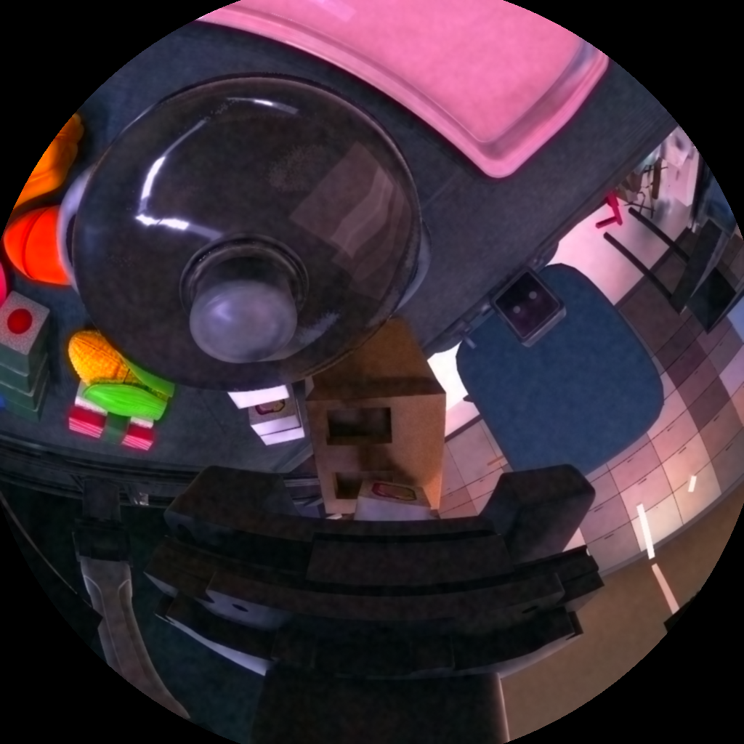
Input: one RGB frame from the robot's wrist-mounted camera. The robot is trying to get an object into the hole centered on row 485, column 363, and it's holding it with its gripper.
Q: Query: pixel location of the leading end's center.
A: [390, 498]
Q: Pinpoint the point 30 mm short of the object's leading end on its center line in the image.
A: [390, 516]
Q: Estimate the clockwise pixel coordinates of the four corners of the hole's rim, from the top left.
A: [331, 471], [393, 470], [393, 498], [336, 499]
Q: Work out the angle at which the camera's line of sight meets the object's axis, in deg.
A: 18.9 deg
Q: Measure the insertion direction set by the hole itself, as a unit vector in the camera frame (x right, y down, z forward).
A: [0.02, -0.26, 0.97]
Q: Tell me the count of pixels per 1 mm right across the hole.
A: 1.6
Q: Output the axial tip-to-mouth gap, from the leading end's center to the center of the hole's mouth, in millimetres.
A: 8.7 mm
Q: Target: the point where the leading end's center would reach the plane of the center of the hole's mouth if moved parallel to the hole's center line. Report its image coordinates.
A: [389, 489]
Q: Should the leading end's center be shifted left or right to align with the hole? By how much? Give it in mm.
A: Left, 17.0 mm
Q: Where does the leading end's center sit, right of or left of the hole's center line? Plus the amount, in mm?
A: Right, 17.0 mm
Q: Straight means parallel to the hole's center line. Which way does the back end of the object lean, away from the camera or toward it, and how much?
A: Toward the camera, 22.9 degrees.
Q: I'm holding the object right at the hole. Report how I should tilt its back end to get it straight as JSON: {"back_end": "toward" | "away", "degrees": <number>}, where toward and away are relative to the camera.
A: {"back_end": "away", "degrees": 22.9}
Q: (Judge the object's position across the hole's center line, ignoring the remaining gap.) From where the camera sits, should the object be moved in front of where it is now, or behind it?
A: in front
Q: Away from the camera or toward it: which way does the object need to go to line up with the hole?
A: toward
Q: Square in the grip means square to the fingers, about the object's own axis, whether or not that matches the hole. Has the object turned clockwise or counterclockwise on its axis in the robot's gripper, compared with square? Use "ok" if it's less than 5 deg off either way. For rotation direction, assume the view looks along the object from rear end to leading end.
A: Clockwise
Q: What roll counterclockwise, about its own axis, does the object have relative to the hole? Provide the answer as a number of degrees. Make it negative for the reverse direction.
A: -12.9
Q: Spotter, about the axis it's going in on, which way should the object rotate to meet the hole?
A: Counterclockwise
